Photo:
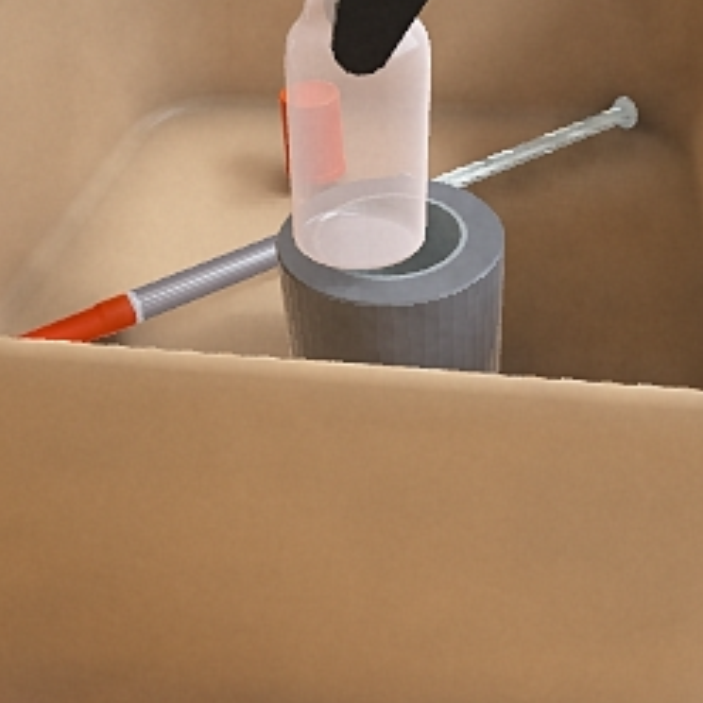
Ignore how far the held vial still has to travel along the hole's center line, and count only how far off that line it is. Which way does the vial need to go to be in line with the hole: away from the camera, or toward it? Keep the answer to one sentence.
It needs to go away from the camera.

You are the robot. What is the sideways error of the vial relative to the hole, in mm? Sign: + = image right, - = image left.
-5.5 mm

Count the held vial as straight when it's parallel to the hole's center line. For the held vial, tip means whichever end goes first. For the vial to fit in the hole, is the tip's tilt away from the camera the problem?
No

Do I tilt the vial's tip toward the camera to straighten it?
No.

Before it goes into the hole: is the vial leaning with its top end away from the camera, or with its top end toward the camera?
away

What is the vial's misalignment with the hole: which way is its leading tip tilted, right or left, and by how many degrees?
Left, 3 degrees
